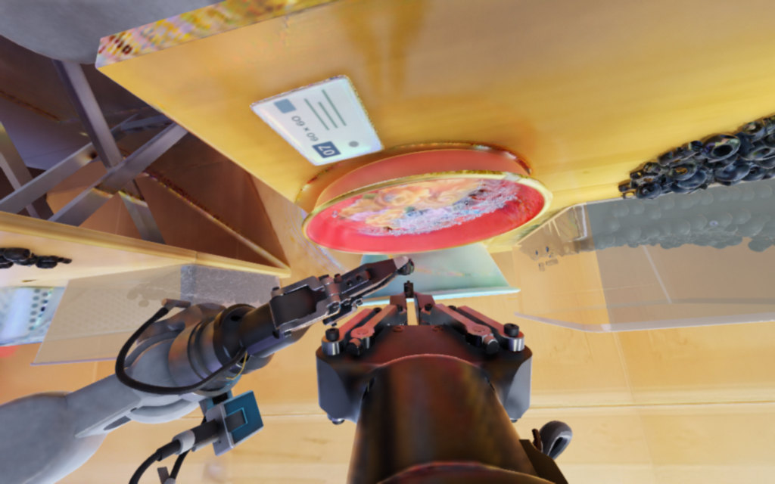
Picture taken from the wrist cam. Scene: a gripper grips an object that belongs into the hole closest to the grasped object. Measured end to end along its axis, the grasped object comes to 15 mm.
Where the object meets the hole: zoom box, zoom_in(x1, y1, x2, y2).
zoom_in(370, 240, 470, 340)
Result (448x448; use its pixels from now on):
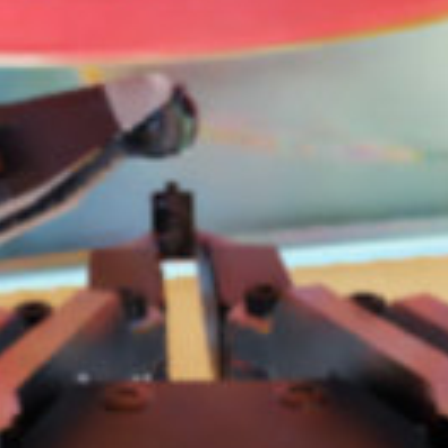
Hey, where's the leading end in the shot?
[171, 182]
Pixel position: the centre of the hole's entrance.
[158, 155]
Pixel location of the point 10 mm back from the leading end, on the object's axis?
[174, 234]
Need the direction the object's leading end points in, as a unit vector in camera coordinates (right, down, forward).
[-0.03, -0.96, 0.28]
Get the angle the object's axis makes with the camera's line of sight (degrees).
82 degrees
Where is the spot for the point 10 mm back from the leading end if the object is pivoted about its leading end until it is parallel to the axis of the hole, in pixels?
[177, 234]
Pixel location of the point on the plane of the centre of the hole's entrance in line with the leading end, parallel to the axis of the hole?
[168, 151]
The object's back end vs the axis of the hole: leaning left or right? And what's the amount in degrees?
Left, 3 degrees
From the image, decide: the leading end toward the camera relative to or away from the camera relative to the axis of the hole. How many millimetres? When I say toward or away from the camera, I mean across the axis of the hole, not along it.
Hard to tell from this view: probably between 22.0 mm toward and 5.0 mm away. I'd look again from closer, or from another side.
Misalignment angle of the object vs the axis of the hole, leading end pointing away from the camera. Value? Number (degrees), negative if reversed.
3
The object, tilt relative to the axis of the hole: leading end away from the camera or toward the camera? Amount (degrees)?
Away, 3 degrees
